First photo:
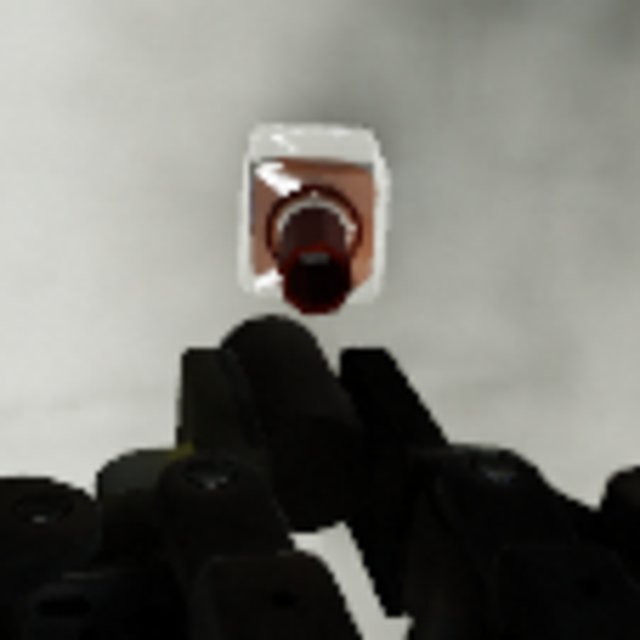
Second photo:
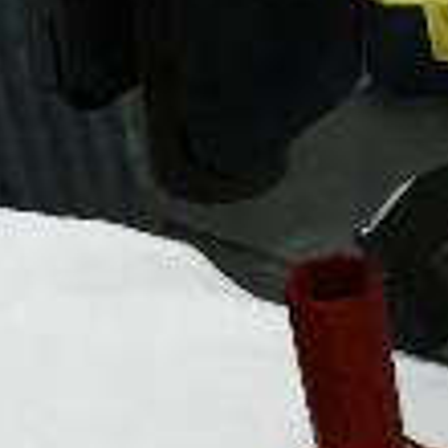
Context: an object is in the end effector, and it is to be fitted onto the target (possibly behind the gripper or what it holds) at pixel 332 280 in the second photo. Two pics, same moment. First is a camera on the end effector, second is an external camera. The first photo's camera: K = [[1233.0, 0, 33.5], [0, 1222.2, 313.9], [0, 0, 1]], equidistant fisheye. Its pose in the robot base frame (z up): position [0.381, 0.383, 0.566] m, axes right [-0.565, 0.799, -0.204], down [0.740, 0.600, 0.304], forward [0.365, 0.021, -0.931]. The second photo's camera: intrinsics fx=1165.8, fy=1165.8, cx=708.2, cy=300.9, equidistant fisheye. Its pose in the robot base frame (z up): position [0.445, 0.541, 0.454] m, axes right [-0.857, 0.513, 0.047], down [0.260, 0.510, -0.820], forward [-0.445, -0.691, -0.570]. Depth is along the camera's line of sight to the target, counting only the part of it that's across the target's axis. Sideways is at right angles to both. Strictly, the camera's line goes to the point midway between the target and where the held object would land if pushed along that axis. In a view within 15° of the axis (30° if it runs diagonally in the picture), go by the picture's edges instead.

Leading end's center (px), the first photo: (267, 366)
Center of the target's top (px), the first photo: (316, 280)
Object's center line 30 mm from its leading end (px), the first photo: (305, 460)
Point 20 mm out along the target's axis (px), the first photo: (318, 317)
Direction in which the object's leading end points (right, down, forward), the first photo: [0.01, -0.36, 0.93]
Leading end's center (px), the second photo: (220, 159)
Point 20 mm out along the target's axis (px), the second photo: (311, 136)
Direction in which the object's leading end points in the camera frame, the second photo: [-0.20, 0.72, 0.66]
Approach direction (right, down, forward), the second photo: [-0.05, 0.82, 0.57]
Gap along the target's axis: 19 mm
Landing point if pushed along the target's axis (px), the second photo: (247, 299)
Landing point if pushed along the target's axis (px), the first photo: (270, 326)

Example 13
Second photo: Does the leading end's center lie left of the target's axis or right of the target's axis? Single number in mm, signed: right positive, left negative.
-11

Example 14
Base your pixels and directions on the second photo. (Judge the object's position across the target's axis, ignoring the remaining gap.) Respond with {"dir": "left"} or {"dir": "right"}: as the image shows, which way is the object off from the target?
{"dir": "left"}

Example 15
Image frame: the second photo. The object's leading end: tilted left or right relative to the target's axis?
Left

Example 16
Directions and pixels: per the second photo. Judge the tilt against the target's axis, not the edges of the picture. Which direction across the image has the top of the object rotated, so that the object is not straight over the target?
Right

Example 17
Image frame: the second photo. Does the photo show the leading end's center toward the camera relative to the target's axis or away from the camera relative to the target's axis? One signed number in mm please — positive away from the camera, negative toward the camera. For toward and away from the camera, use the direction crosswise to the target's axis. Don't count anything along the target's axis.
-1

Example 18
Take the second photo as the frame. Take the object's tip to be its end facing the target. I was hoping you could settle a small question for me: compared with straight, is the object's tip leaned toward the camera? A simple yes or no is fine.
No

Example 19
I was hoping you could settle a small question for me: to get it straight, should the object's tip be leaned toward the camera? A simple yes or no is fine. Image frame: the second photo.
Yes

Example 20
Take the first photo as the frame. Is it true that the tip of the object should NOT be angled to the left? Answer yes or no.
yes

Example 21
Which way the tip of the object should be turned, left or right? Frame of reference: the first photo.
It should be turned to the right.
